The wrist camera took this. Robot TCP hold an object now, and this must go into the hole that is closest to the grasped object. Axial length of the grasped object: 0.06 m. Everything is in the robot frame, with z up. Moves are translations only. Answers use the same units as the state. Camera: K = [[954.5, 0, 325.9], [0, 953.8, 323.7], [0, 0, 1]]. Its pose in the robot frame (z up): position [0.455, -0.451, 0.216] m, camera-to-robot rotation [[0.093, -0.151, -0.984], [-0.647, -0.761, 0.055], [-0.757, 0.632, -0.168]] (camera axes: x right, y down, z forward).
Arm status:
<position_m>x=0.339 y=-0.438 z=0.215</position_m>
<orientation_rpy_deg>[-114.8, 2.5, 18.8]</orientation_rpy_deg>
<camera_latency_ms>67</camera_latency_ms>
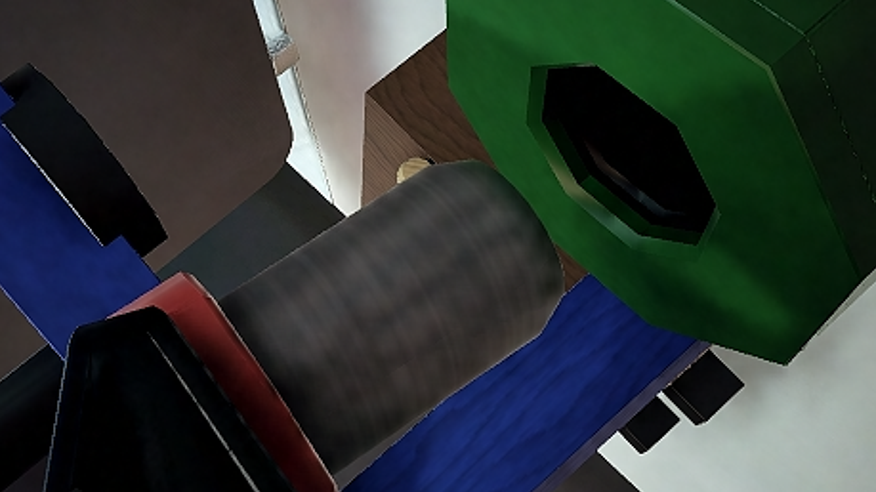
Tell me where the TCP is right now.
x=0.339 y=-0.438 z=0.215

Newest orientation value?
[-114.8, 2.5, 18.8]

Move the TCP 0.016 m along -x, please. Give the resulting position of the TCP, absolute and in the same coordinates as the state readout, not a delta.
x=0.323 y=-0.438 z=0.215

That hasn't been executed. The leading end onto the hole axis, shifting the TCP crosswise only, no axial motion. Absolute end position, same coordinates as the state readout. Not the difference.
x=0.339 y=-0.440 z=0.215
